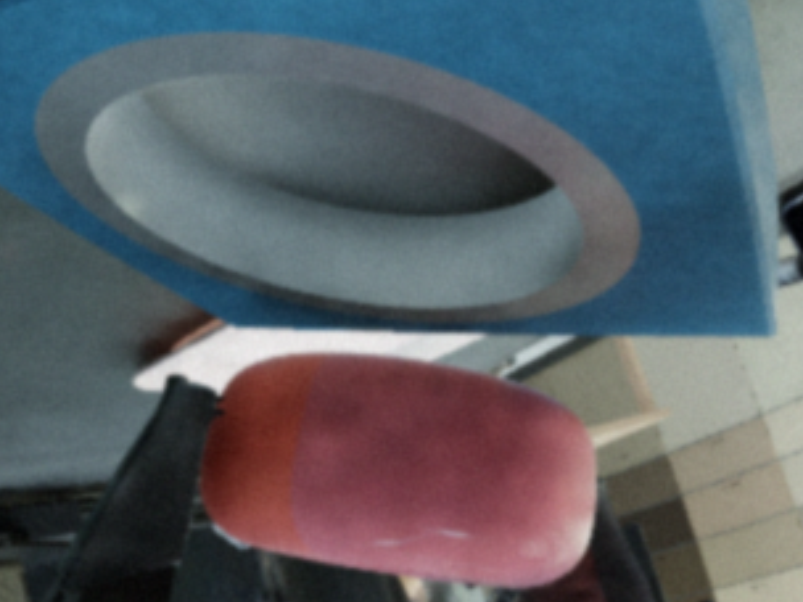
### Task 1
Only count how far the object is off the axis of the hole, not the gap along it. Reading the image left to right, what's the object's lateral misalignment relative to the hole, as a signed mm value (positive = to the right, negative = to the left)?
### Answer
+16 mm
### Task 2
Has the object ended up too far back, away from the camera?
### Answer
Yes
